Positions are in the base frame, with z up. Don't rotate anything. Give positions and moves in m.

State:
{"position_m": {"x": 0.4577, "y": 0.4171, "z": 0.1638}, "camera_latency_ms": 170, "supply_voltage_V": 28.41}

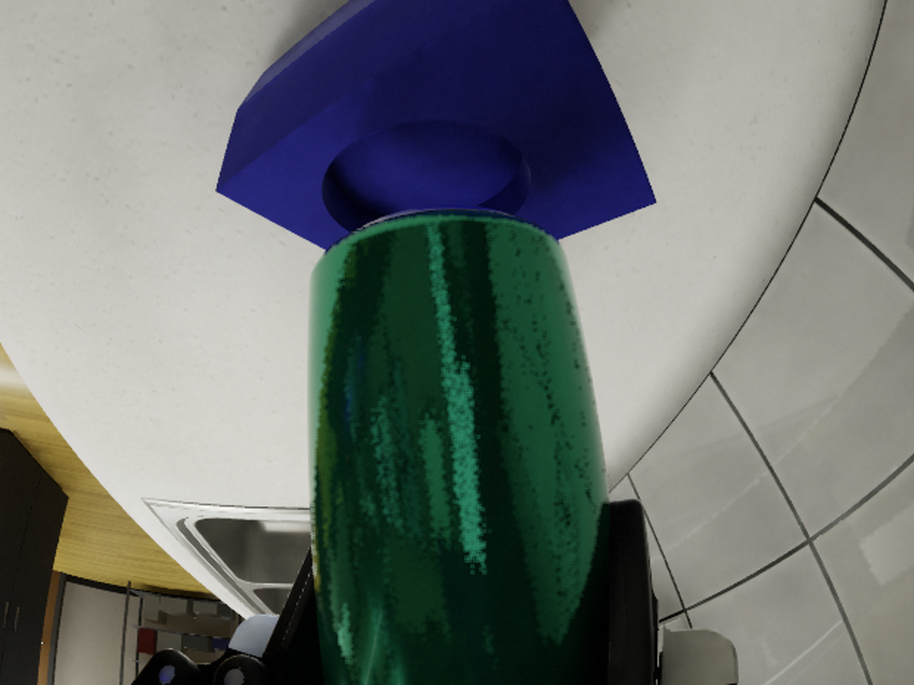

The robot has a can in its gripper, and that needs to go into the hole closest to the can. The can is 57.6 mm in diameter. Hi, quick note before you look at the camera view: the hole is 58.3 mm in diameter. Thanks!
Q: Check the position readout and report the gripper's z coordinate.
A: 0.1638

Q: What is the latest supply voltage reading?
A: 28.41 V
